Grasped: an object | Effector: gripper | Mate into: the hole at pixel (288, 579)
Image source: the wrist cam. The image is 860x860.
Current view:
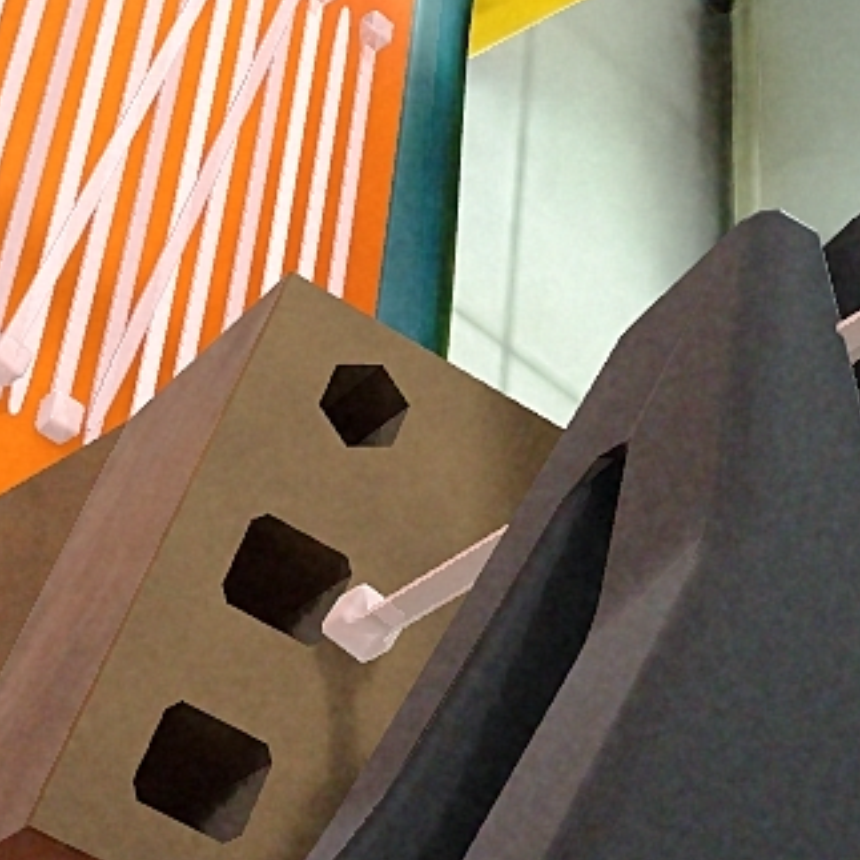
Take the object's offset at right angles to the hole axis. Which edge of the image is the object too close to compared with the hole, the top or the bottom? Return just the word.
bottom
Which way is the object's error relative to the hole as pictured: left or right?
Right
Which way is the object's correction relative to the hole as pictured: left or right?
Left
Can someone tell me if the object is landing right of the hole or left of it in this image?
It's landing right of it.
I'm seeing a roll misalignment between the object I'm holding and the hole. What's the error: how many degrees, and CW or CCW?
9.5° CW
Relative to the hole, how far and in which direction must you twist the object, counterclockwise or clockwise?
Twist it 9.5° counterclockwise.
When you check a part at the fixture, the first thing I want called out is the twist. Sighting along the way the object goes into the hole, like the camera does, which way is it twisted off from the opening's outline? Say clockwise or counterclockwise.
clockwise
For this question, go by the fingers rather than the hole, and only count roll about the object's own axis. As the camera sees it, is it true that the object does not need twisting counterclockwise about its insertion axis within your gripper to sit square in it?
No
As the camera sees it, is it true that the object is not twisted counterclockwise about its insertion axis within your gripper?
Yes
